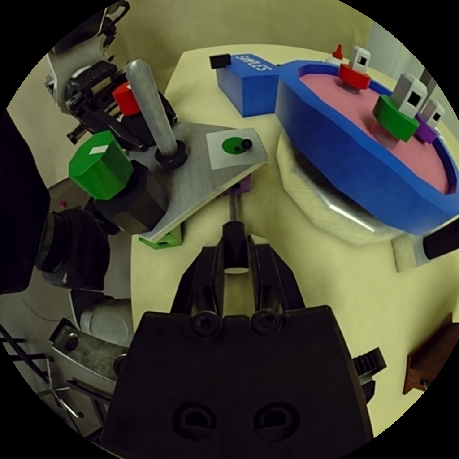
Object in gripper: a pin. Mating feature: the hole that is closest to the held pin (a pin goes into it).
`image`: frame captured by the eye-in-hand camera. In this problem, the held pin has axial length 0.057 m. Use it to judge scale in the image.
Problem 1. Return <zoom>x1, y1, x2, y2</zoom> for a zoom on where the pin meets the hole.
<zoom>180, 150, 280, 250</zoom>
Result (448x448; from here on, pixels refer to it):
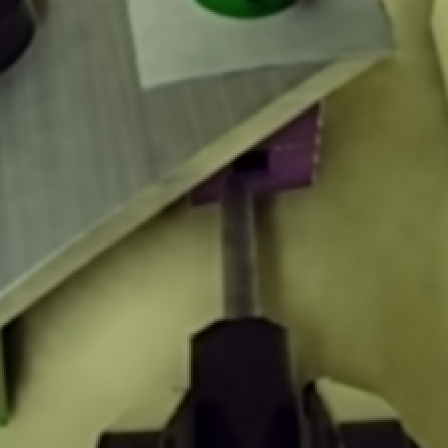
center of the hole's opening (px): (251, 163)
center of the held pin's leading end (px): (234, 175)
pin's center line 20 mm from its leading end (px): (239, 283)
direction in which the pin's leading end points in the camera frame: [-0.03, -0.89, 0.45]
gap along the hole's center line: 3.8 mm
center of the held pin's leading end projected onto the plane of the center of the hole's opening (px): (229, 156)
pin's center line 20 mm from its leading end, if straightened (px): (258, 289)
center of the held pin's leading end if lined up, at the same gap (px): (256, 183)

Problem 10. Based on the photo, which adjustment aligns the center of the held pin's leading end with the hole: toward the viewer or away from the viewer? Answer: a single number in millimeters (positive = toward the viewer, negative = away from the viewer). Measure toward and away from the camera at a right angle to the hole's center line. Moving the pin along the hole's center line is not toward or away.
-3.5

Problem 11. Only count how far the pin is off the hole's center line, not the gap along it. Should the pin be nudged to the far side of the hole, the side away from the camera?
Yes

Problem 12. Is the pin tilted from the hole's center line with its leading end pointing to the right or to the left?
right

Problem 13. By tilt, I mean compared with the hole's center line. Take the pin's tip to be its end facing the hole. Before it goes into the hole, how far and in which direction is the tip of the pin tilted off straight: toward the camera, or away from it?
7° away from the camera

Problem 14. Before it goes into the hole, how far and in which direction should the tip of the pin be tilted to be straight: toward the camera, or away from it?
7° toward the camera

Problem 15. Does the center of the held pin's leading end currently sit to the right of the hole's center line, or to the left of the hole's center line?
left

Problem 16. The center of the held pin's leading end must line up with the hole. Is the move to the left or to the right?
right
